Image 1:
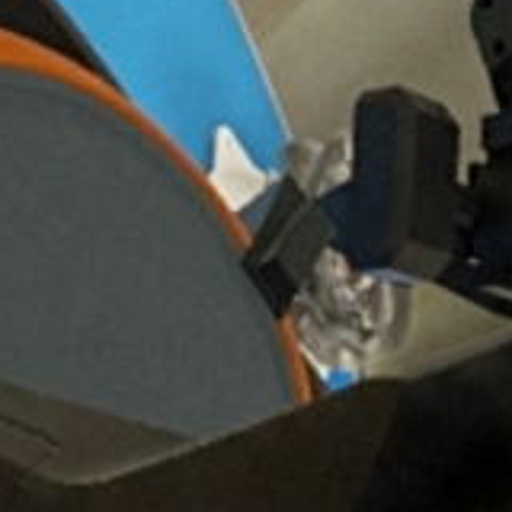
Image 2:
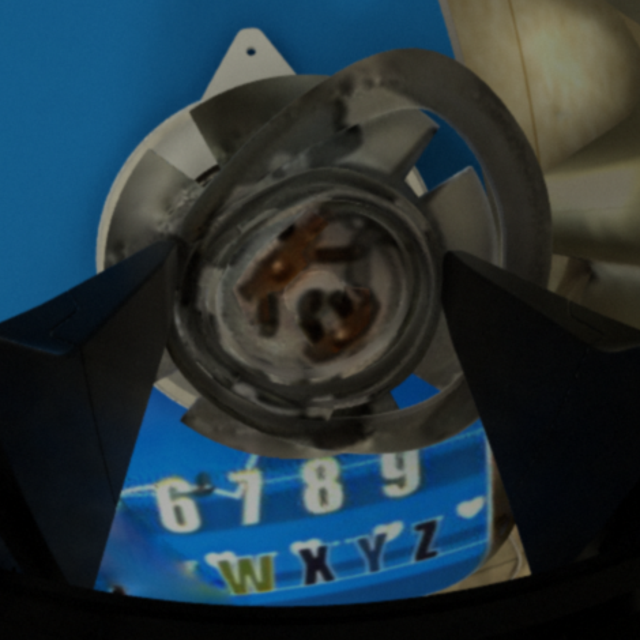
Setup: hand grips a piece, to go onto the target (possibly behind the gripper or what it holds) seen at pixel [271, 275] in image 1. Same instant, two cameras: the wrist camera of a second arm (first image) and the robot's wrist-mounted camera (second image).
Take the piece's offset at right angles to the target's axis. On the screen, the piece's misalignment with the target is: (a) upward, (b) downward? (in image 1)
(b) downward
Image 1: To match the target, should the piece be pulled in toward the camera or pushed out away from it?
Pulled in
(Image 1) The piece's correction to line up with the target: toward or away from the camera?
Toward
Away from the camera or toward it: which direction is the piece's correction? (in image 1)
Toward the camera.
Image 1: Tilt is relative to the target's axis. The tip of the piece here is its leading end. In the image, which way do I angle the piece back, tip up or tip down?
Tip down
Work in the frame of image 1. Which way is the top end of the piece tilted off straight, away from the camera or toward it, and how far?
Toward the camera, 3 degrees
